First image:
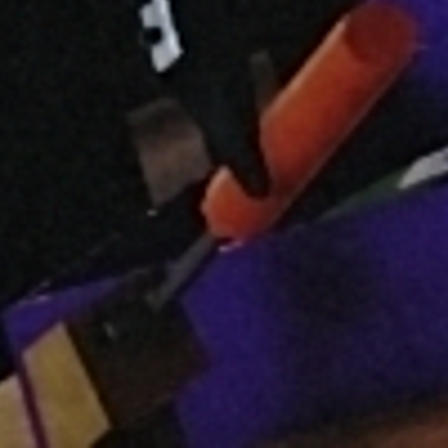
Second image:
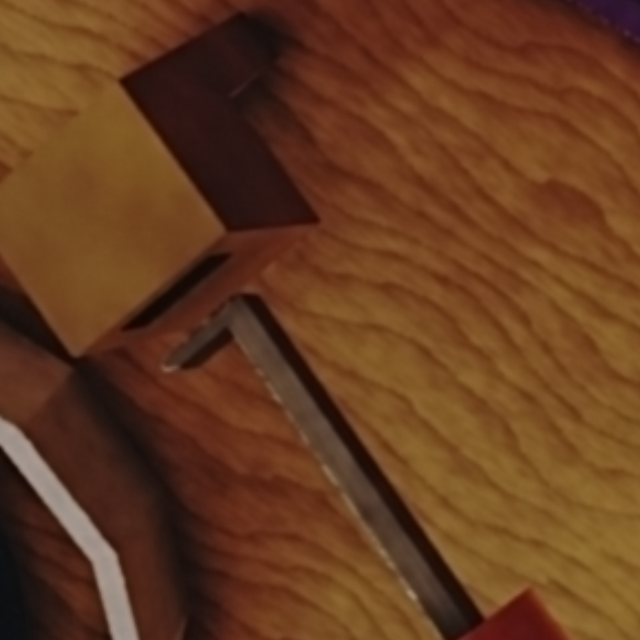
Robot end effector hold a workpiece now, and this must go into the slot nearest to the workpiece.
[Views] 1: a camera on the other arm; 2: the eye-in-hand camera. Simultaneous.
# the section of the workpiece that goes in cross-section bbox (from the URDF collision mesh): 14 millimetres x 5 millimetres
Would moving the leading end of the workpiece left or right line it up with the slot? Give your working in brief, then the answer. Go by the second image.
Leading end at [208, 326], slot at [177, 291]
Gap along the axis ≈ 5.4 mm
Pushed straight in, it lands at [184, 292]
Its miss has a component of 5.2 px right
Scale that way ≈ 8.31 px/mm
Offset = 5.2 / 8.31 = 0.6 mm
So: left
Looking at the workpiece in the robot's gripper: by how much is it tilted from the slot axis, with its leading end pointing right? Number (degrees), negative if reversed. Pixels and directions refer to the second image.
1
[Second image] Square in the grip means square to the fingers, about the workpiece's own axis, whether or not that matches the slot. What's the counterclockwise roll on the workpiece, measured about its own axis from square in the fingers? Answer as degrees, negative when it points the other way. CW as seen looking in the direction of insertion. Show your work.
Across its leading end, its midline runs from [168, 361] to [249, 292]
Square in the fingers, that would run from [165, 361] to [252, 292]
So it's rolled about 6° counterclockwise
So: 6
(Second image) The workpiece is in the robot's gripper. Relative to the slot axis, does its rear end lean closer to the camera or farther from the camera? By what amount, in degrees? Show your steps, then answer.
If it were straight, the workpiece would be seen about 79° from end-on
It's seen about 71° from end-on
Its rear end leans 79 - 71 = 8° closer to the camera, so its leading end points farther from the camera
So: closer, 8°
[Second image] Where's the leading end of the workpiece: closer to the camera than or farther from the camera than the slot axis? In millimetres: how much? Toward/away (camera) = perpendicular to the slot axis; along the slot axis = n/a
farther, 2.8 mm
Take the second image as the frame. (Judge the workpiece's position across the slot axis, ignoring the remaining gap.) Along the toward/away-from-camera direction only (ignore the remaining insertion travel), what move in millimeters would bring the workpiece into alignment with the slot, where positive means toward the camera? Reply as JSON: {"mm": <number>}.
{"mm": 2.8}
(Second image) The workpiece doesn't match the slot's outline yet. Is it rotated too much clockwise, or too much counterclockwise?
It's rotated too much clockwise.
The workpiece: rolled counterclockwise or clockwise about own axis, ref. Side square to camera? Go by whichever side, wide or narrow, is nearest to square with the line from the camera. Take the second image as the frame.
counterclockwise
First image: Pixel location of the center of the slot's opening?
[123, 316]
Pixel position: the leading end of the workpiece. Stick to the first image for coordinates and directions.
[134, 320]
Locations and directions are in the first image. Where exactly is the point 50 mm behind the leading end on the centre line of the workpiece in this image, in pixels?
[220, 214]
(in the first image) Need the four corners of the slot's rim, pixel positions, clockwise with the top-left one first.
[86, 322], [147, 287], [158, 310], [97, 346]
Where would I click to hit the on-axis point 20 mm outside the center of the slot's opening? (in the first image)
[158, 286]
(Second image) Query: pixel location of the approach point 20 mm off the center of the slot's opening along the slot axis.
[270, 420]
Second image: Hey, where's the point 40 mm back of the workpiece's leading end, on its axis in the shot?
[387, 589]
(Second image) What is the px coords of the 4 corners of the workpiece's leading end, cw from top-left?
[157, 361], [239, 291], [258, 293], [178, 361]
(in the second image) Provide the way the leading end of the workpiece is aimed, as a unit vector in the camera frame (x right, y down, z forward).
[-0.61, -0.76, 0.23]
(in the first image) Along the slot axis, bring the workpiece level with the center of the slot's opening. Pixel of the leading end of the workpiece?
[125, 328]
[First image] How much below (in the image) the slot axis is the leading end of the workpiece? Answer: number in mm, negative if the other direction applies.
2.3
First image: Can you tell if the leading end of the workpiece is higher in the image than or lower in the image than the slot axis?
lower
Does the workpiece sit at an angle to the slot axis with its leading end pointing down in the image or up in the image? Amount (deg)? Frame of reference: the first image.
down, 7°
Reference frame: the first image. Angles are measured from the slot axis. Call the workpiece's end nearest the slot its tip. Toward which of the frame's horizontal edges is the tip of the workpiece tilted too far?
Toward the bottom edge
